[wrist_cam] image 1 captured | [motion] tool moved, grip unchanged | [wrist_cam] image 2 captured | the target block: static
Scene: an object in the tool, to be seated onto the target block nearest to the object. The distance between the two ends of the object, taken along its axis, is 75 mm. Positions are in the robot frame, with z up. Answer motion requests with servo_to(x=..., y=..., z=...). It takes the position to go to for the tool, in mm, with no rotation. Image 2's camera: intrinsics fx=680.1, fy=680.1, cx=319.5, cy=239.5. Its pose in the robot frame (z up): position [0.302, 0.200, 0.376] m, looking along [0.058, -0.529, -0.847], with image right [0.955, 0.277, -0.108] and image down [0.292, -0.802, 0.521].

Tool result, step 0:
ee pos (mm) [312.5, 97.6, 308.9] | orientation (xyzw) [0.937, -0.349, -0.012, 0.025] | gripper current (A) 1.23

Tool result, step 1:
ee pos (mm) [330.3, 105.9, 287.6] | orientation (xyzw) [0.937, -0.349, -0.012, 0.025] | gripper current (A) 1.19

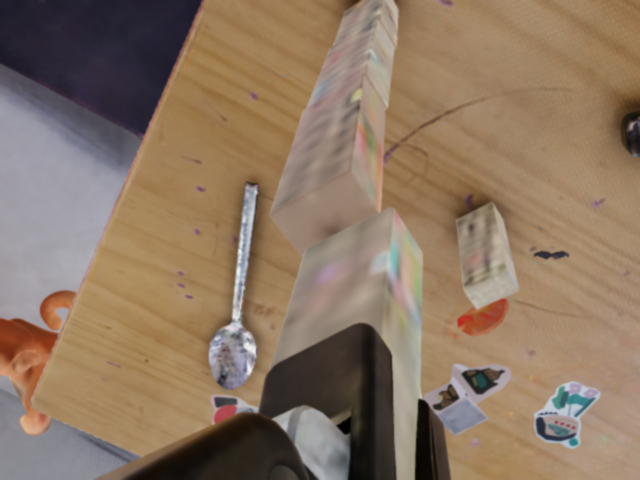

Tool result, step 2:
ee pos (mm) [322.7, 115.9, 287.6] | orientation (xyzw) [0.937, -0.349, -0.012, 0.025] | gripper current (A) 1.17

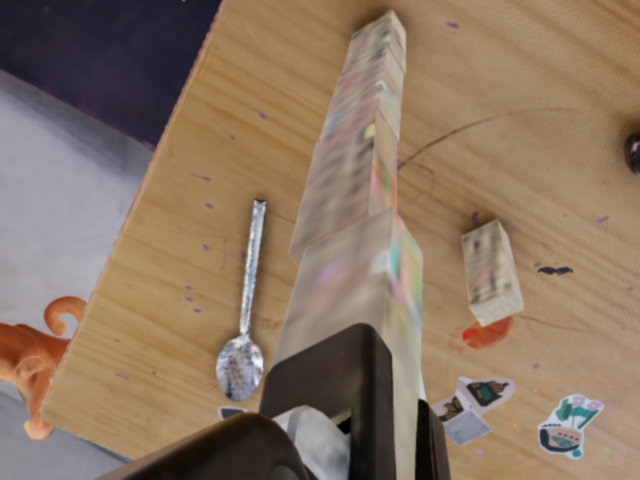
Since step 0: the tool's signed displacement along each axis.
[10.2, 18.3, -21.3]
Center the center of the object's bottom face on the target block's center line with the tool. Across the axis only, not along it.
servo_to(x=319.2, y=106.2, z=287.6)
